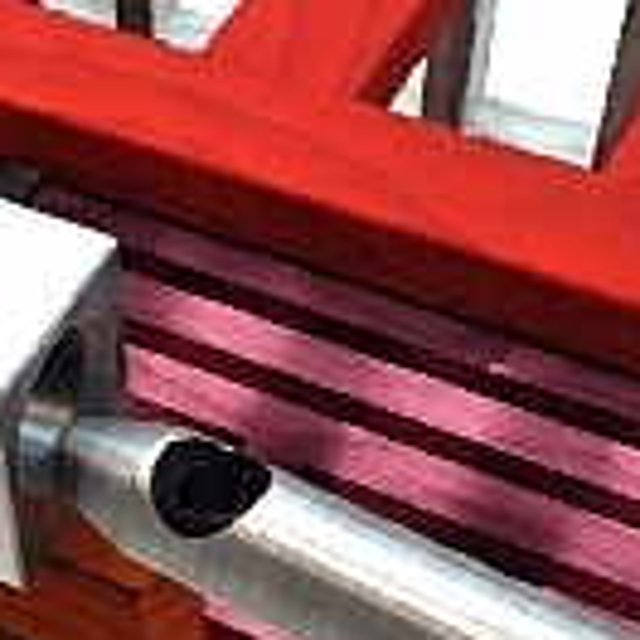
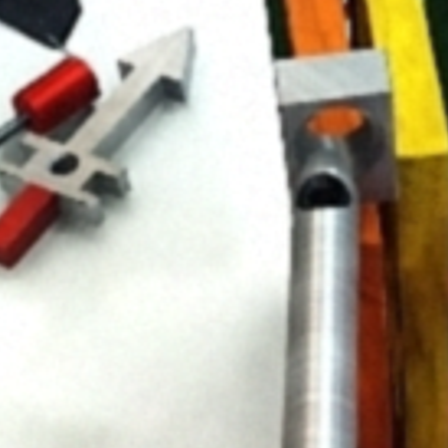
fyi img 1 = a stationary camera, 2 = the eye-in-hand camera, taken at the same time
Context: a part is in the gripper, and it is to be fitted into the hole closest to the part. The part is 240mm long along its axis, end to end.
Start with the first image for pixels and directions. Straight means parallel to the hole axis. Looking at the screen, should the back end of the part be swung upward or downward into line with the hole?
upward

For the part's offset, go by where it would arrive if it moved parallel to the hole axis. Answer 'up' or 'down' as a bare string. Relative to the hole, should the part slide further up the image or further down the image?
up

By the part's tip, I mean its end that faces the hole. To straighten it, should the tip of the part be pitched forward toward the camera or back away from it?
The tip should be pitched forward toward the camera.

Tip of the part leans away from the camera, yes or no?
Yes
